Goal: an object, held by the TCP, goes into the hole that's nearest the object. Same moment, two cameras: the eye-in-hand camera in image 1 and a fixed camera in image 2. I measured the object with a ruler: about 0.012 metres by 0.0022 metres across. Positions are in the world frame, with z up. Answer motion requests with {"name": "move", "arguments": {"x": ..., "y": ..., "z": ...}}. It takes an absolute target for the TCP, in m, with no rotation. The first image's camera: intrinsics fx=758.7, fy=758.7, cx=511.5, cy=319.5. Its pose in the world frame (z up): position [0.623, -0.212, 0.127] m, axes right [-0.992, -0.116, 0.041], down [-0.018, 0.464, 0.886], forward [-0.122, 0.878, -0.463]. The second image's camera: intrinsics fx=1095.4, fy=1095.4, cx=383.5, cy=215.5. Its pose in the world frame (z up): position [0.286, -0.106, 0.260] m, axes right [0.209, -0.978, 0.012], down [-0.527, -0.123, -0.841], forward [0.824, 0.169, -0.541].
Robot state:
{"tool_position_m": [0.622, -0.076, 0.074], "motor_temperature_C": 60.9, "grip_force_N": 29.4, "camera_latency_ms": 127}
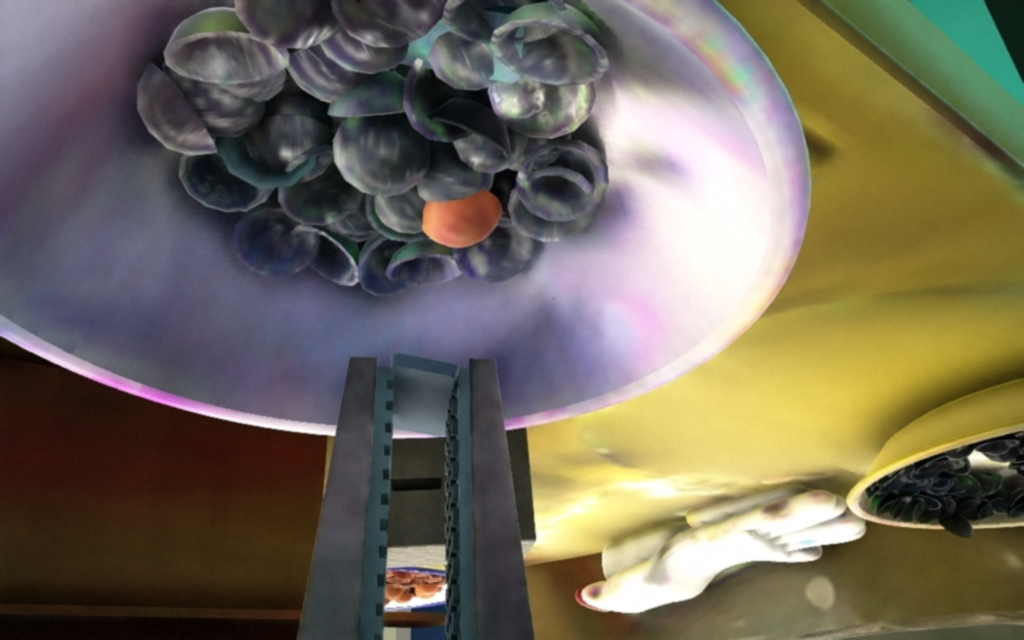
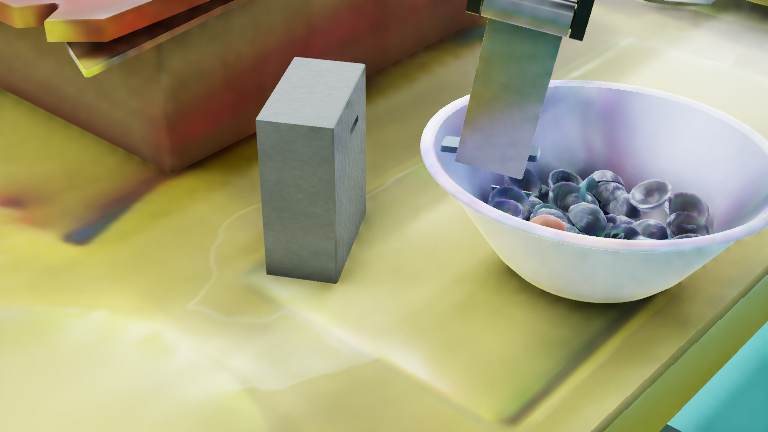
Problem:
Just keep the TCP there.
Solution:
{"name": "move", "arguments": {"x": 0.622, "y": -0.076, "z": 0.074}}

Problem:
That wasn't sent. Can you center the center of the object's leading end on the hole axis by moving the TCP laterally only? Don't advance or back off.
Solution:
{"name": "move", "arguments": {"x": 0.622, "y": -0.076, "z": 0.077}}
